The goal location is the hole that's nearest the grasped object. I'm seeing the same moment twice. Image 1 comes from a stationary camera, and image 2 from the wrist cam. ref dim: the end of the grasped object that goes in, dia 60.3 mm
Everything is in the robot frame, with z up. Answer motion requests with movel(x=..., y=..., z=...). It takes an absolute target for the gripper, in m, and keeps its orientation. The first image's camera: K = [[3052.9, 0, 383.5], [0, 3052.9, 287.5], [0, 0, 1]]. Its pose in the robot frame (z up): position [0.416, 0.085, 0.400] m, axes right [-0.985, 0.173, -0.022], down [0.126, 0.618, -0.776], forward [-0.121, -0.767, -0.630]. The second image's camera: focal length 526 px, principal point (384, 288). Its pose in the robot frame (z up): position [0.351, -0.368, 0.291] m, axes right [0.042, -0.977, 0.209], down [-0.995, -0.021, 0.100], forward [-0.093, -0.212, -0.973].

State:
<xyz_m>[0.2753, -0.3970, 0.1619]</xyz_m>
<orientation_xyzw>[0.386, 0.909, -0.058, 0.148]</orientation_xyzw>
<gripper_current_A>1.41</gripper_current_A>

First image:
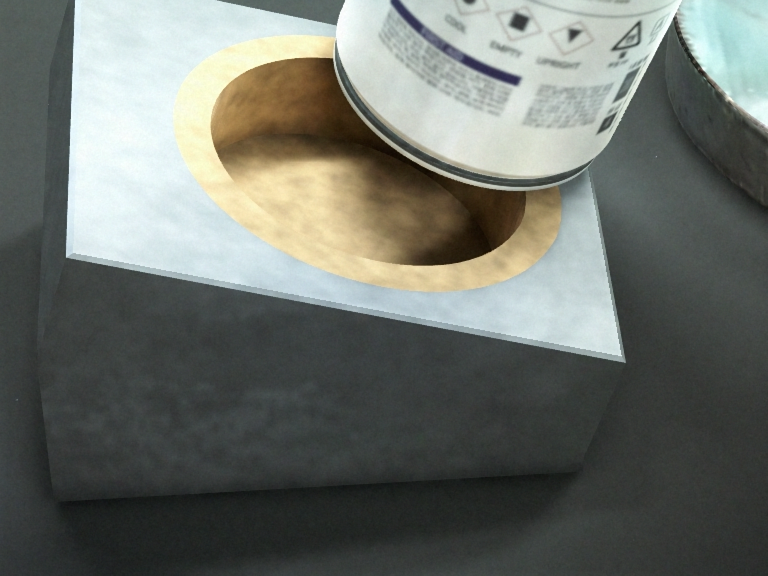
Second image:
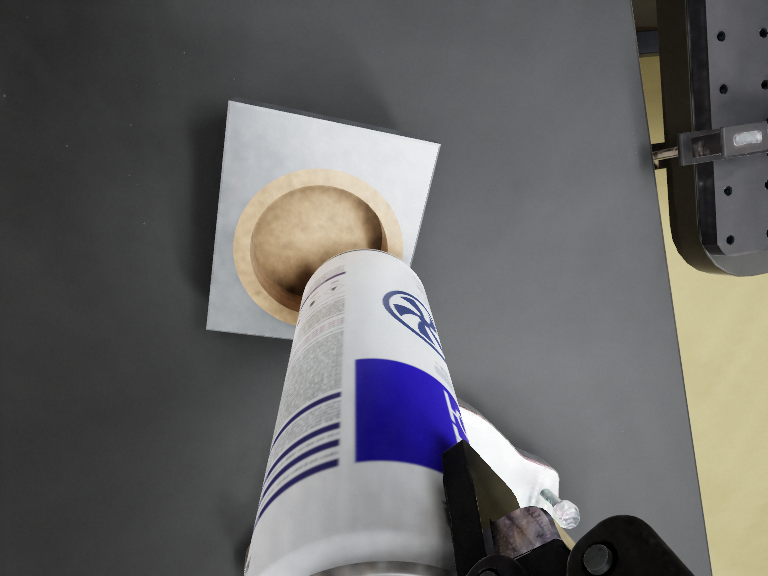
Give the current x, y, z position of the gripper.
[0.2753, -0.3970, 0.1619]

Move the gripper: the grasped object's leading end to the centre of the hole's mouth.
movel(x=0.2994, y=-0.3743, z=0.1652)
